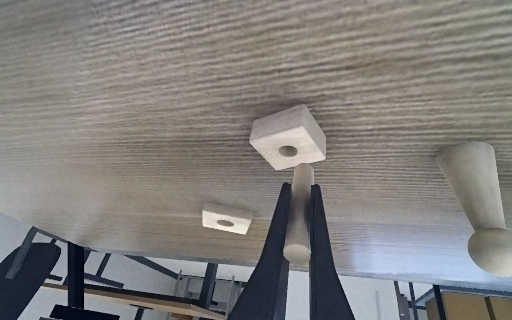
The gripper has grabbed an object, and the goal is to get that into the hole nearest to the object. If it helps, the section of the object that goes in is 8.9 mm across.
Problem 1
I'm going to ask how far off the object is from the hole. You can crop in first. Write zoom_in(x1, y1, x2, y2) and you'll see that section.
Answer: zoom_in(240, 100, 390, 250)
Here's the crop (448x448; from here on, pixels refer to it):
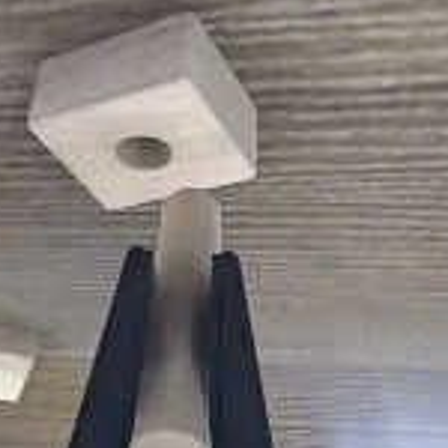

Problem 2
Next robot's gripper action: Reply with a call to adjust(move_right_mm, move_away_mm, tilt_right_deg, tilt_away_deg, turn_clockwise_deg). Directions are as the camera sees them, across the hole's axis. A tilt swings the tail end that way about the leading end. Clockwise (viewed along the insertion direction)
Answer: adjust(-8.5, 5.2, 1, 25, 0)

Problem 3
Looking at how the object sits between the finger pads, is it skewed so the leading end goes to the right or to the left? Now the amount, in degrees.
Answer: 0 deg

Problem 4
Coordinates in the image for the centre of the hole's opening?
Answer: [142, 155]

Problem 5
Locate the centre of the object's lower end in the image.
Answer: [191, 210]

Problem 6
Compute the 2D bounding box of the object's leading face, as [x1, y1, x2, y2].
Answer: [163, 185, 220, 233]

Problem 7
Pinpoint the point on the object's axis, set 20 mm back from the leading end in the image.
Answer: [185, 290]

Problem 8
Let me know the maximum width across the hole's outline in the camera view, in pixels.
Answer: 57

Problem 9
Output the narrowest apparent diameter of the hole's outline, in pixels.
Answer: 33

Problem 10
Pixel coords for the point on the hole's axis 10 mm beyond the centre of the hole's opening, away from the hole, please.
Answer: [138, 203]

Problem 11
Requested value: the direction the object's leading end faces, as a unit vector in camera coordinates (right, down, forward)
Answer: [0.19, -0.51, 0.84]

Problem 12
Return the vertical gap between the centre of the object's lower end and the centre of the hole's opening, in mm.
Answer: 13.7

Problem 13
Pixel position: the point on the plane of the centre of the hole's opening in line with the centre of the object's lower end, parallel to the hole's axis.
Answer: [195, 140]

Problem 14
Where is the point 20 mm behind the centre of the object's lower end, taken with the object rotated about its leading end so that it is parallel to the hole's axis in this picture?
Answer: [184, 328]

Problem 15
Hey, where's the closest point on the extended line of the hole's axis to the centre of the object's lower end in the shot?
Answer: [136, 222]
